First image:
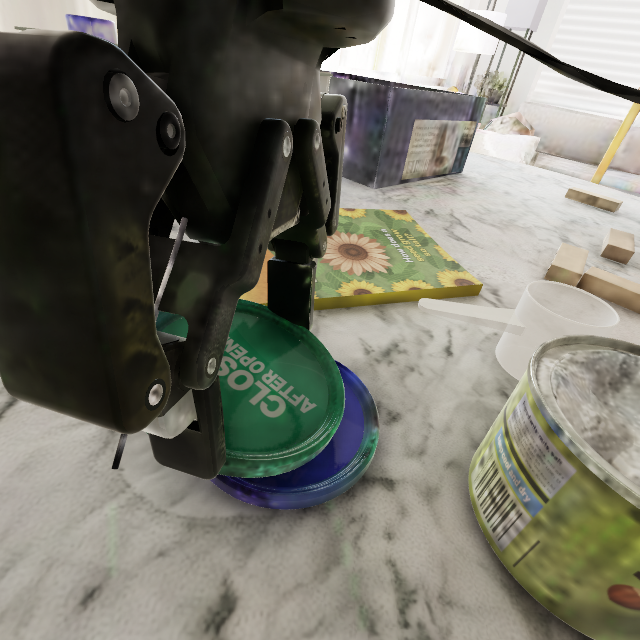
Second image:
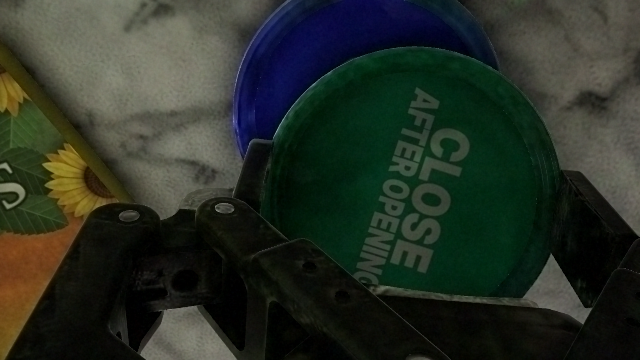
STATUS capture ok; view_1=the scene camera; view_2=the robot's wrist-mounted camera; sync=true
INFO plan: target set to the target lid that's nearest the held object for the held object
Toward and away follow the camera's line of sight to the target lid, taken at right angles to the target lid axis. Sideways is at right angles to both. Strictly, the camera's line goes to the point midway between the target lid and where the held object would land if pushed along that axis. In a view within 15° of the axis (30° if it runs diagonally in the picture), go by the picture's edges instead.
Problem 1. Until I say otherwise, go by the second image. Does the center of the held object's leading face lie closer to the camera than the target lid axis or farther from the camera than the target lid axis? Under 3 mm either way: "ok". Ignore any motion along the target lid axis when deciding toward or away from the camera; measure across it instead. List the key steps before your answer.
The second image: leading end at [408, 198], target lid at [370, 118]
The first image: leading end at [242, 376], target lid at [287, 406]
Let g be the gap along the axis, d the offset away from the second image's camera, and s the offset to the right in the second image
s ≈ -0.8 mm
In the second image it looks 26.1 mm out along the axis: 0.33 g + 0.94 d + 0.01 s = 26.1
In the first image it looks 10.1 mm out along the axis: 0.66 g - 0.22 d - 0.72 s = 10.1
Solving: g = 21.2 mm, d = 20.3 mm
Answer: farther
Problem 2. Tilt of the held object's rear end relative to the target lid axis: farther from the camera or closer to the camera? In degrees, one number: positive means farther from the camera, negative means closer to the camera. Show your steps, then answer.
Leading end at [408, 198]
10 mm back along its center line: [415, 205]
If it were straight, that would be at [416, 214]
The difference has a component of 8.0 px closer to the camera
At about 3.16 px/mm, that's 8.0 / 3.16 = 2.5 mm
Its rear end leans asin(2.5 / 10) = 14° that way, so its leading end points farther from the camera
Answer: -14
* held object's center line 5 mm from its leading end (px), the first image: [246, 368]
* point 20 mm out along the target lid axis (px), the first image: [291, 375]
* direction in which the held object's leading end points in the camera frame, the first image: [-0.39, 0.74, 0.55]
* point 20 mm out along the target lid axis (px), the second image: [381, 139]
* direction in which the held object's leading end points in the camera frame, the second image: [-0.02, -0.14, 0.99]
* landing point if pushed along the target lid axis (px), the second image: [395, 171]
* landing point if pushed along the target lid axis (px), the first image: [242, 410]
